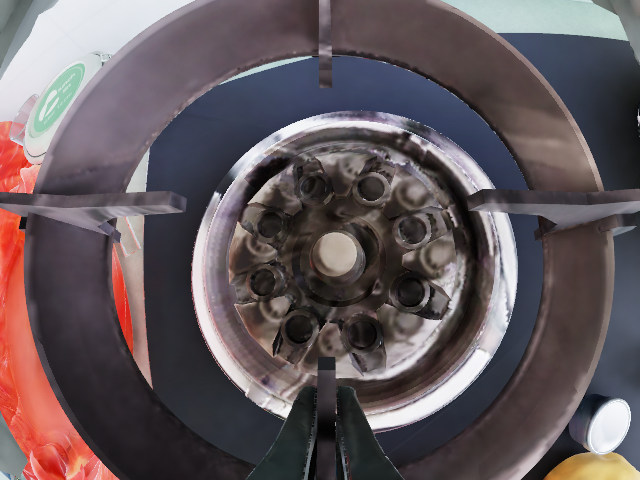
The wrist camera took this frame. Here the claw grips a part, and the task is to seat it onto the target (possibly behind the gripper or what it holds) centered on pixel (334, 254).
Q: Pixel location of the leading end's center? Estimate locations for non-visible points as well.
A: [327, 238]

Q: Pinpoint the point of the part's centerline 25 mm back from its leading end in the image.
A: [326, 219]

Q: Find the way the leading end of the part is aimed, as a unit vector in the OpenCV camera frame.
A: [0.03, 0.26, 0.97]

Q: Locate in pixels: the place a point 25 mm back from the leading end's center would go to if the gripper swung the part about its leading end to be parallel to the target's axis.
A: [315, 220]

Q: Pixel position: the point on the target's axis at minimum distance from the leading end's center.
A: [317, 231]

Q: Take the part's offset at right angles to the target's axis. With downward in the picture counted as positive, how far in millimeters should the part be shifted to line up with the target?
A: -3.1 mm

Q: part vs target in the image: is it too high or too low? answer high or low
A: low

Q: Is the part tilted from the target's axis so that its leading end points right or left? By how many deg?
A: 9° left

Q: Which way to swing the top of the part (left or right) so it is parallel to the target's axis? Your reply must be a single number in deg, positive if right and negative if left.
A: -9

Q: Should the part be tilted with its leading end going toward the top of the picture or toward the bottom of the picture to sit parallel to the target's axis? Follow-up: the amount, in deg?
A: 1° up

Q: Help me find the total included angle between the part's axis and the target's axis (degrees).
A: 9
